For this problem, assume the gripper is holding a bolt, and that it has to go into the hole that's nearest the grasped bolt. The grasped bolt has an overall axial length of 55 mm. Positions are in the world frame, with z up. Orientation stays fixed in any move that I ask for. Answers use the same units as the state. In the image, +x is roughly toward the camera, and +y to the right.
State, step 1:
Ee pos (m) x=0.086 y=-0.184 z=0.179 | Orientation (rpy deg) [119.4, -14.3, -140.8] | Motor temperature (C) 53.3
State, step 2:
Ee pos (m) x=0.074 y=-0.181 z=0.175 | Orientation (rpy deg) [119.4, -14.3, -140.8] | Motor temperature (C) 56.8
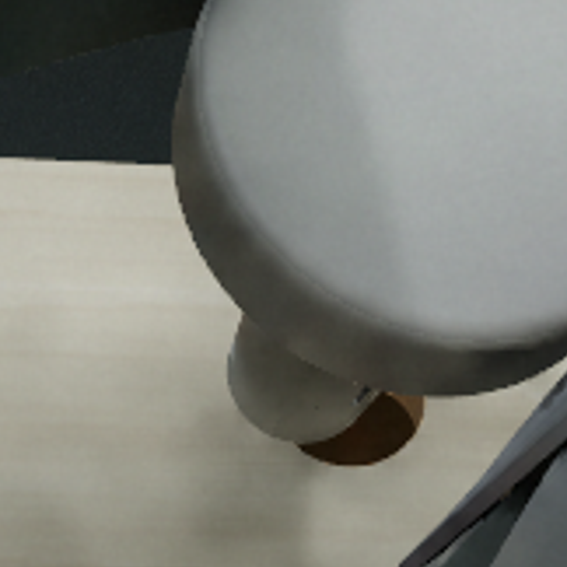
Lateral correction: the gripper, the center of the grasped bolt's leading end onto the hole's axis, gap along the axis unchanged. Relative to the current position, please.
x=-0.002 y=0.005 z=0.000
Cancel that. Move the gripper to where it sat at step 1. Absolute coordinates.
x=0.086 y=-0.184 z=0.179
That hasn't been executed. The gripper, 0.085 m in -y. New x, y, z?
x=0.074 y=-0.266 z=0.175
